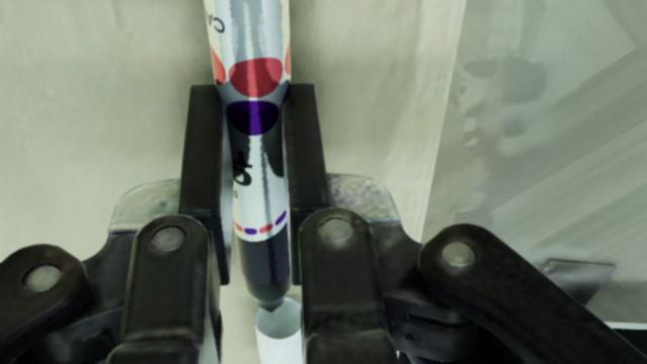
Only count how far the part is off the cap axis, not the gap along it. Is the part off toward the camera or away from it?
away
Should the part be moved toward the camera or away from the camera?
toward the camera
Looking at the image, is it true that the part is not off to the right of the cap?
Yes
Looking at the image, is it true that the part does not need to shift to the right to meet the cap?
No
